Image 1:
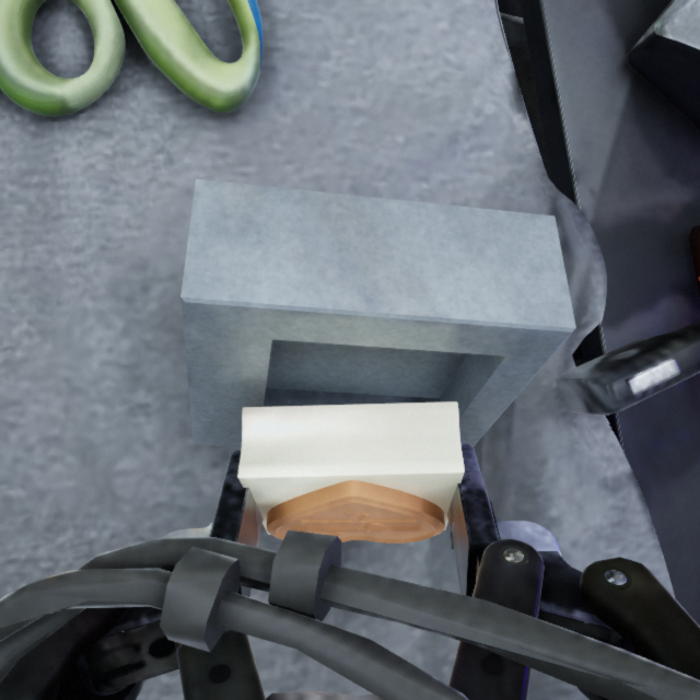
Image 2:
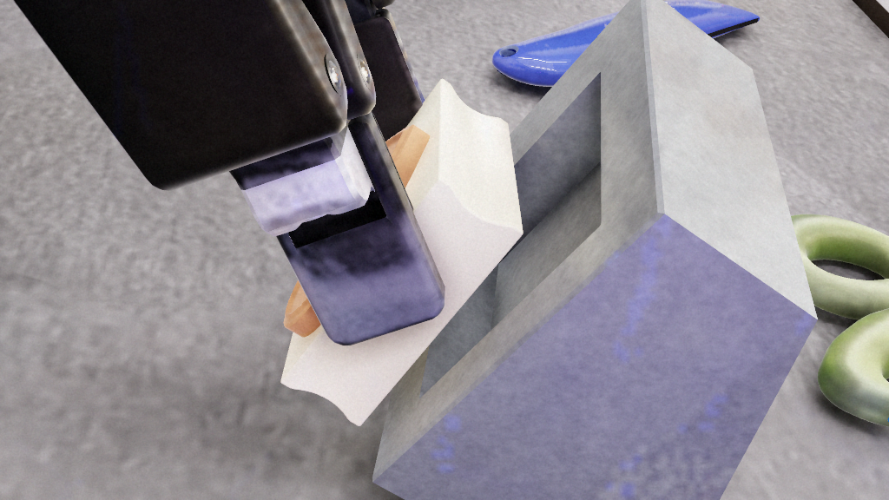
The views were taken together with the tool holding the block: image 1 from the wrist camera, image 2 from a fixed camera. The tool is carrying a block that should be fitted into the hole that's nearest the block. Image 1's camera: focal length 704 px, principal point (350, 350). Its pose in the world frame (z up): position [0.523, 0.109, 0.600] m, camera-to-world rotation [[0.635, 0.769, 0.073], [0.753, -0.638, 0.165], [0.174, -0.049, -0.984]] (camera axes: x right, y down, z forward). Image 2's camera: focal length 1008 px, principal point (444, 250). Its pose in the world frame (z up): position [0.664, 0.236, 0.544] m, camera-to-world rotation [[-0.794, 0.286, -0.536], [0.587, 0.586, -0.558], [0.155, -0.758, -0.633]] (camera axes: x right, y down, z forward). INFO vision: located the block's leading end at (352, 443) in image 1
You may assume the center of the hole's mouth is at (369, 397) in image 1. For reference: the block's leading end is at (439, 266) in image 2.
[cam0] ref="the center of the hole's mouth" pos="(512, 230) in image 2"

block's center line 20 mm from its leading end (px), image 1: (354, 516)
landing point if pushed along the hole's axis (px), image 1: (352, 424)
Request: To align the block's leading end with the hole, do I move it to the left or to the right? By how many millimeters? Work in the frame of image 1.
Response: right, 4.7 mm
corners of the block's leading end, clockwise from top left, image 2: (508, 123), (524, 233), (359, 428), (377, 289)
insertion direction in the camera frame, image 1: [-0.01, -0.88, 0.48]
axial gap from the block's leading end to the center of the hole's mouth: 5.4 mm
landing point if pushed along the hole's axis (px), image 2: (460, 279)
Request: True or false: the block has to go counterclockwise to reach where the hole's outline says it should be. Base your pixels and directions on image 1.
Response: False.
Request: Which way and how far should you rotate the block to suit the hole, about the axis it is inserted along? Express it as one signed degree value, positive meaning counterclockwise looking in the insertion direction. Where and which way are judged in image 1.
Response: -11°
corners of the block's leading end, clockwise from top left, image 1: (242, 406), (458, 400), (440, 472), (270, 476)
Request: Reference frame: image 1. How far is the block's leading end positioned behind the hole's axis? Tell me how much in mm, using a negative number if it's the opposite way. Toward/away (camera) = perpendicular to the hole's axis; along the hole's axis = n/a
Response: 17.0
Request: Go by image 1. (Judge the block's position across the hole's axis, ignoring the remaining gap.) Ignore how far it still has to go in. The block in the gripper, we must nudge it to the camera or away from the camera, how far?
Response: To the camera, 17.0 mm.
